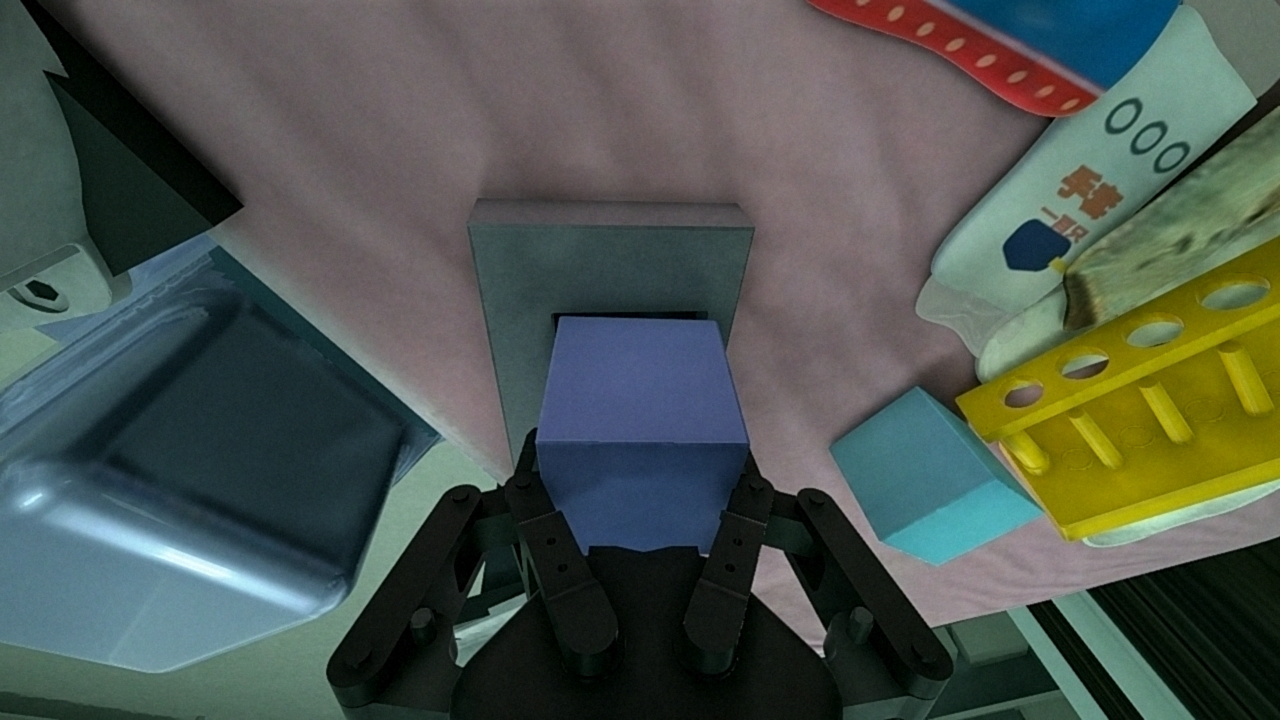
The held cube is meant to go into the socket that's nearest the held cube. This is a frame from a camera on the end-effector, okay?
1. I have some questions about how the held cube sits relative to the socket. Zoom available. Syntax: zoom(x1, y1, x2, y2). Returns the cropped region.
zoom(470, 200, 770, 500)
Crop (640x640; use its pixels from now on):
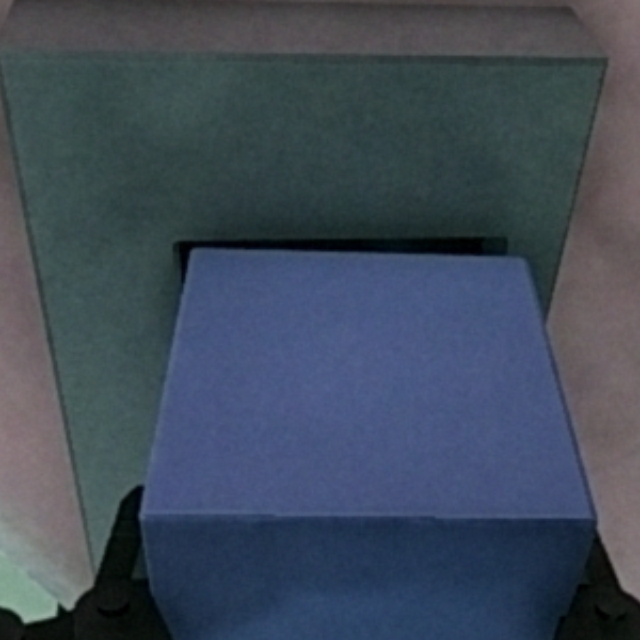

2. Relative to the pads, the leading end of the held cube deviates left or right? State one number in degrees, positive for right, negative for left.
0

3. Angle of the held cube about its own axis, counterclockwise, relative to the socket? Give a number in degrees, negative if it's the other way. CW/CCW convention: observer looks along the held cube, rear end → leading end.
1

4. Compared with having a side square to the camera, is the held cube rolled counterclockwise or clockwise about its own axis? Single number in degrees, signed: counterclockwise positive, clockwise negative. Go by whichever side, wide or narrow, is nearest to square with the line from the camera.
-4

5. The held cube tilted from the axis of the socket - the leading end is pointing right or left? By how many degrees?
right, 5 degrees

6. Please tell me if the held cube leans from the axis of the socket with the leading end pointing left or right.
right

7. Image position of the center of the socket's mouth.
(336, 373)

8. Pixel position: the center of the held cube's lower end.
(352, 382)

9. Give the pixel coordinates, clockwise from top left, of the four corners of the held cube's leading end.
(190, 245), (528, 254), (481, 491), (209, 487)

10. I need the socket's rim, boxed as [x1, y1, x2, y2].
[172, 236, 509, 489]

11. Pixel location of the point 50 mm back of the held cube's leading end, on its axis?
(357, 569)

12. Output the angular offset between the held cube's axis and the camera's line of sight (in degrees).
43 degrees

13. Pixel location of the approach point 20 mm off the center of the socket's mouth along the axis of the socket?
(345, 437)

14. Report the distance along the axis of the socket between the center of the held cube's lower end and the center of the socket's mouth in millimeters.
3.5 mm

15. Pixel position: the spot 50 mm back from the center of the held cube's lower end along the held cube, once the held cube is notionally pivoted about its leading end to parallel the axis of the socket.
(382, 567)

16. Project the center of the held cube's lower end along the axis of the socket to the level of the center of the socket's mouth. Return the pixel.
(351, 372)
